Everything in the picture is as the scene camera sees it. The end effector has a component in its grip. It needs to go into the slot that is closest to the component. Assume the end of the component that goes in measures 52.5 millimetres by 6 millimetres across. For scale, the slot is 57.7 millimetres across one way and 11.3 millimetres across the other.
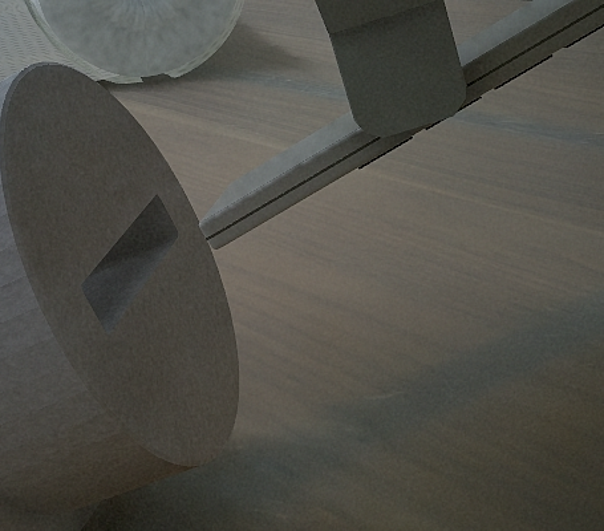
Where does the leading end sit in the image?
(218, 216)
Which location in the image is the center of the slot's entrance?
(135, 257)
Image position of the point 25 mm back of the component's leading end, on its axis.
(328, 152)
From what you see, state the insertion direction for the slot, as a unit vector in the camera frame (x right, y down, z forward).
[-0.85, 0.37, 0.38]
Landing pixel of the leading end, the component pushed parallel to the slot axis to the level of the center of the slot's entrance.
(115, 262)
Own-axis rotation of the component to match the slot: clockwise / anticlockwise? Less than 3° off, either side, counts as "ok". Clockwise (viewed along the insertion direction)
anticlockwise
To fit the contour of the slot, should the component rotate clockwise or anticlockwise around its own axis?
anticlockwise
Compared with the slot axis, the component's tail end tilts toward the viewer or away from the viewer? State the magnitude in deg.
7° away
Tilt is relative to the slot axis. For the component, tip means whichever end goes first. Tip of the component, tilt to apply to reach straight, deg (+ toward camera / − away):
-7°
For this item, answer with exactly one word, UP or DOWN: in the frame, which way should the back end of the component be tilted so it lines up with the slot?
DOWN
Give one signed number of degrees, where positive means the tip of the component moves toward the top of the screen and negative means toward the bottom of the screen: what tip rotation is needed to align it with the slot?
6
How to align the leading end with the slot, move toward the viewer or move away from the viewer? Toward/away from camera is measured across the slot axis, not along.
away
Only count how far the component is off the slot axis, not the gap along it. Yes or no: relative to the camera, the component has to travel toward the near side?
No
